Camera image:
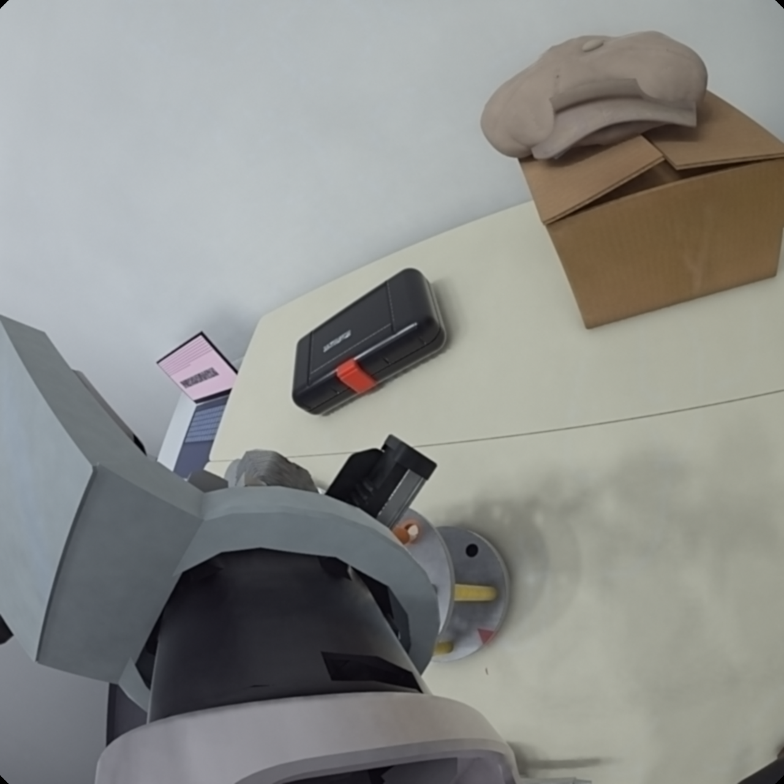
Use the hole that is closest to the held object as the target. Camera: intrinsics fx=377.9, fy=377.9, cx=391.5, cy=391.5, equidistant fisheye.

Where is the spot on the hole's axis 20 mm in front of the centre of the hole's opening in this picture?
[393, 526]
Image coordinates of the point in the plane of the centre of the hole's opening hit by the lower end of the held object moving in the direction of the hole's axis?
[409, 539]
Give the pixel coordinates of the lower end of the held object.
[404, 537]
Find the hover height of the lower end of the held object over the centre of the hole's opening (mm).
6 mm
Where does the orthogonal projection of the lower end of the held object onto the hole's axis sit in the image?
[405, 530]
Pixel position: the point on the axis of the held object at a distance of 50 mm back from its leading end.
[357, 522]
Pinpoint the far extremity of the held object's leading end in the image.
[399, 536]
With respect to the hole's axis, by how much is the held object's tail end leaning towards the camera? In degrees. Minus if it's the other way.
+1
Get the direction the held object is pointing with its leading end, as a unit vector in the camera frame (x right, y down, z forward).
[0.57, 0.46, 0.68]
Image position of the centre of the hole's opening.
[410, 532]
